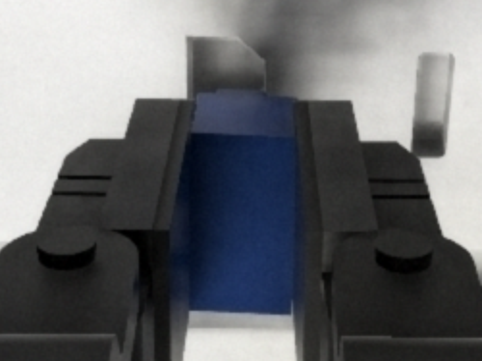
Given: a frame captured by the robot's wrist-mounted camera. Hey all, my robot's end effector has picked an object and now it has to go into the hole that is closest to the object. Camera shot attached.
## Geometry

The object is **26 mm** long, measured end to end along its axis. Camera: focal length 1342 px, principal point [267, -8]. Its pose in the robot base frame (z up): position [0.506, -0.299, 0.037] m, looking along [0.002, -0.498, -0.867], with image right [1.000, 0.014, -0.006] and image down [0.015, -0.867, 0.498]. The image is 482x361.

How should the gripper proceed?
Tilt the object's back end 19 degrees away from the camera, pivoting on its leading end. Shift the object 3 mm left and 5 mm towards the camera. Then push it straight in.

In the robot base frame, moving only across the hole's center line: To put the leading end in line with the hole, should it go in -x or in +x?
-x

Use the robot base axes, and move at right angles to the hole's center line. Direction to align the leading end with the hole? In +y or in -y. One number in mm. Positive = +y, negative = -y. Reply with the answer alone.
5

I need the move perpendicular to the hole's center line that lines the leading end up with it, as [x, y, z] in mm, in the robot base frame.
[-2.6, 5.3, 0.0]

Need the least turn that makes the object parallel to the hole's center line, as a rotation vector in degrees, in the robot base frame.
[19, 0, 0]

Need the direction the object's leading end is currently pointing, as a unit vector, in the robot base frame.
[0.00, -0.32, -0.95]

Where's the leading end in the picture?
[245, 151]

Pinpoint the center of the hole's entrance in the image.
[226, 97]

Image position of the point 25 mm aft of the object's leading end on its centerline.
[241, 220]

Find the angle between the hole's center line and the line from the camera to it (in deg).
34 degrees

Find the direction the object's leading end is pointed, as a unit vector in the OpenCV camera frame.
[0.00, -0.20, 0.98]

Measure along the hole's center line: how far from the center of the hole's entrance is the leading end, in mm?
4 mm

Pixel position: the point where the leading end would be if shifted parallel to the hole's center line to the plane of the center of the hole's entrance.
[246, 131]

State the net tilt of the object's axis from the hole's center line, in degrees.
19 degrees
